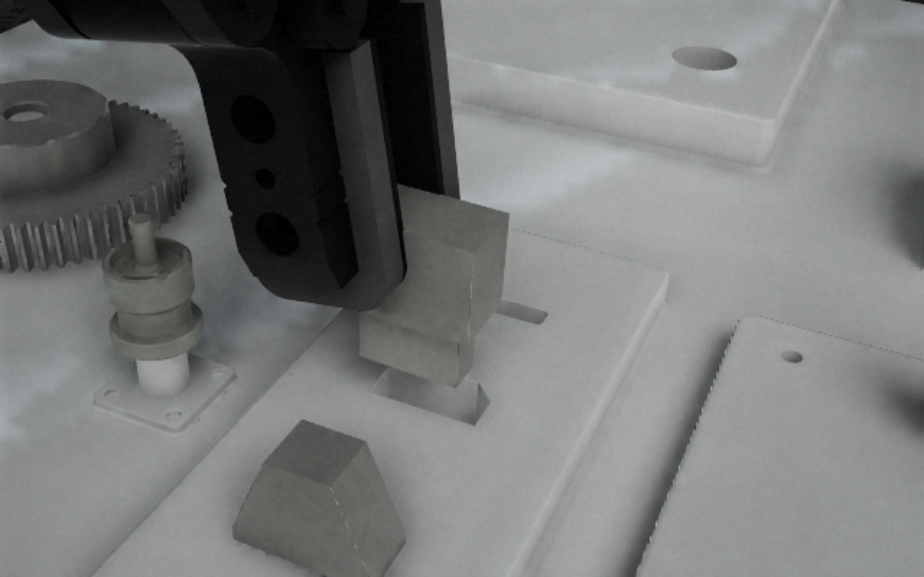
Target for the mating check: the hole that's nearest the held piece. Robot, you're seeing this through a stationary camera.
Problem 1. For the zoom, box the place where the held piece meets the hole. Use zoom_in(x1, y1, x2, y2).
zoom_in(220, 170, 590, 540)
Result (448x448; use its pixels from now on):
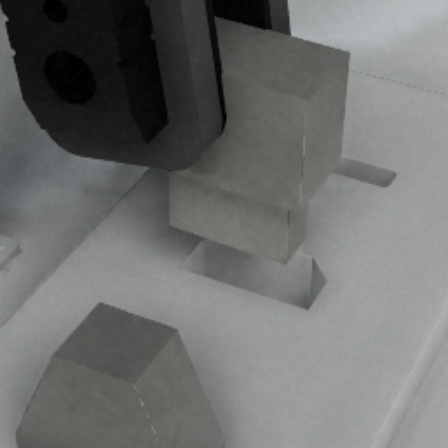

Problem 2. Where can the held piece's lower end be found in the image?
[240, 227]

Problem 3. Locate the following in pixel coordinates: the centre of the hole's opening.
[259, 266]

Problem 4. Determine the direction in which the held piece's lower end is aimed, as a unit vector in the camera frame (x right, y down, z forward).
[-0.06, 0.83, 0.55]

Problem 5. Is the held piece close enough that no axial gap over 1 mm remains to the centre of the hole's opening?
No

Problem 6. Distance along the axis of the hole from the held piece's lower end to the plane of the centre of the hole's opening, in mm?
8.8 mm

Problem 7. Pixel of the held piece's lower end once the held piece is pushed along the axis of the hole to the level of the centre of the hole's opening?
[239, 280]

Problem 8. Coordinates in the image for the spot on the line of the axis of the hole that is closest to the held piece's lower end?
[260, 213]

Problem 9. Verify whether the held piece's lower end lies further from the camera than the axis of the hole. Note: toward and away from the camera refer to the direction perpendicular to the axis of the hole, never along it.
No

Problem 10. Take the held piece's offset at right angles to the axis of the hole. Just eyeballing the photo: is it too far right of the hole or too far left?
It's too far left.
